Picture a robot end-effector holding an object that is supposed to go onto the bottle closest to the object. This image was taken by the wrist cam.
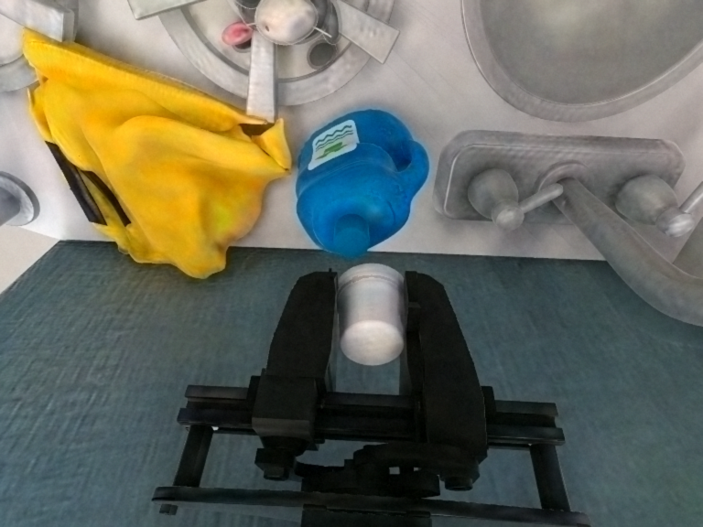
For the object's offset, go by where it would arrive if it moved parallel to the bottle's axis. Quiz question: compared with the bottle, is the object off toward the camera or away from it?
Toward it
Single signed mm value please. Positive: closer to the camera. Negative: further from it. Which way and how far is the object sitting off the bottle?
4
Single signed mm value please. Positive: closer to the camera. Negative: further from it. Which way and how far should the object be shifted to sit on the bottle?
-4
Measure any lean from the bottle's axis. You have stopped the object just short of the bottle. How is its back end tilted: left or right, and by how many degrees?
Left, 2°
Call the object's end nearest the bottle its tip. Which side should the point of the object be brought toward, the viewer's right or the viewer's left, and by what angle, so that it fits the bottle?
The viewer's left, 2°
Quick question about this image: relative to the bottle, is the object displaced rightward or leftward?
It's displaced rightward.
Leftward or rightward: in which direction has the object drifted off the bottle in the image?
Rightward
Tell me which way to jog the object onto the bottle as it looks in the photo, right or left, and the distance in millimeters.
Left, 7 millimeters
